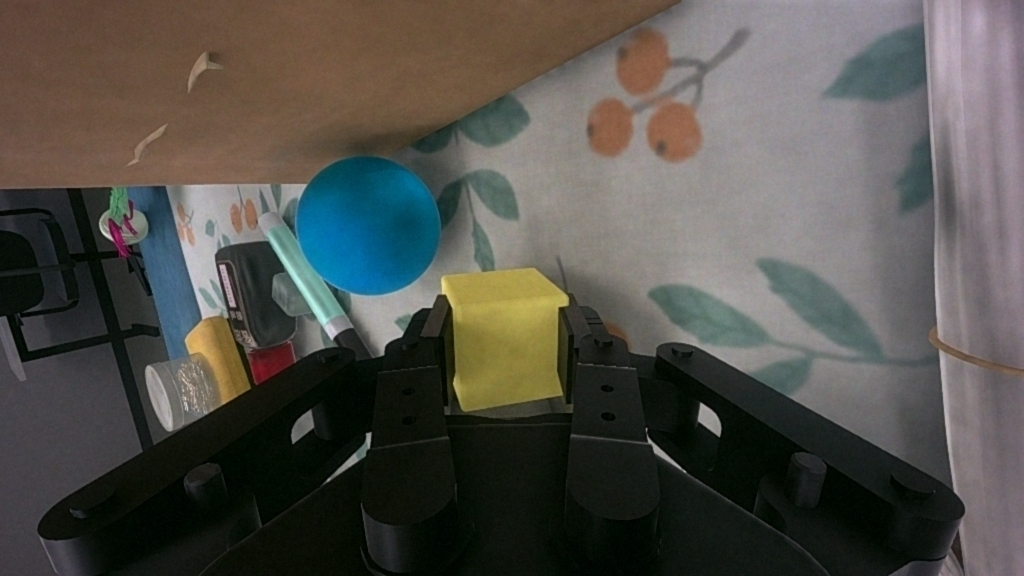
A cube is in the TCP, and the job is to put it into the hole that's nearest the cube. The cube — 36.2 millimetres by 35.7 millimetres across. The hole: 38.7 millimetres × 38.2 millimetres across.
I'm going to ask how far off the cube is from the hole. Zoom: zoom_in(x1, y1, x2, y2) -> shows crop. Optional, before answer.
zoom_in(390, 260, 650, 520)
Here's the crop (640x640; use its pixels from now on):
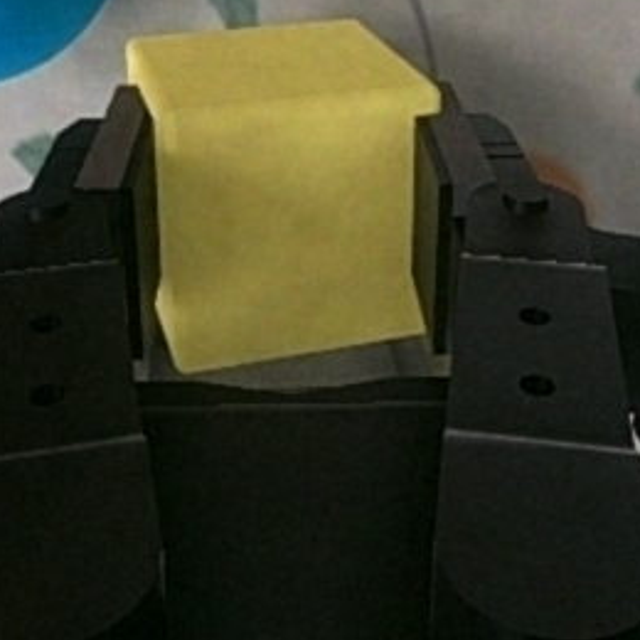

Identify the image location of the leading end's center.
(277, 293)

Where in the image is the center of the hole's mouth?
(276, 316)

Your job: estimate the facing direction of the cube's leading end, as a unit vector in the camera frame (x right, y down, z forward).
[0.01, 0.95, 0.30]

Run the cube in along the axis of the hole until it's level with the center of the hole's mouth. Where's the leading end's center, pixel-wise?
(277, 301)

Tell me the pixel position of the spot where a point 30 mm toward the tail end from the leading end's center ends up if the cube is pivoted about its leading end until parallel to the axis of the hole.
(275, 97)

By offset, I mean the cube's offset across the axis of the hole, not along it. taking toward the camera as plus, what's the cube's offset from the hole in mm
-4.6 mm

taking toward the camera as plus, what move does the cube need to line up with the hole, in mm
+4.6 mm

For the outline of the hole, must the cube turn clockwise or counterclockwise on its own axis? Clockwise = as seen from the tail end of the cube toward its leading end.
clockwise

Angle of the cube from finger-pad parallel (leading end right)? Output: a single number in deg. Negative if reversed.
0

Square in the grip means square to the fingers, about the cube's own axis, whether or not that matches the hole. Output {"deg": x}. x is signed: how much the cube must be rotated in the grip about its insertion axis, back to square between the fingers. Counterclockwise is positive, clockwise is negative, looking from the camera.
{"deg": -15}

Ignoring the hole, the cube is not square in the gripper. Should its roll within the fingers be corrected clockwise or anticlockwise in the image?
Clockwise

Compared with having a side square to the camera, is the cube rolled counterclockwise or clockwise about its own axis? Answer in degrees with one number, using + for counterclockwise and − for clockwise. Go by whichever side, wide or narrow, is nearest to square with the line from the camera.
15

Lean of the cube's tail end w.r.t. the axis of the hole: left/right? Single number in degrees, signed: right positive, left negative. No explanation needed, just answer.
0

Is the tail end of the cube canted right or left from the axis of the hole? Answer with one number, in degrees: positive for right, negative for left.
0

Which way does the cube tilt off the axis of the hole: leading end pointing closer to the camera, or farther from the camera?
farther
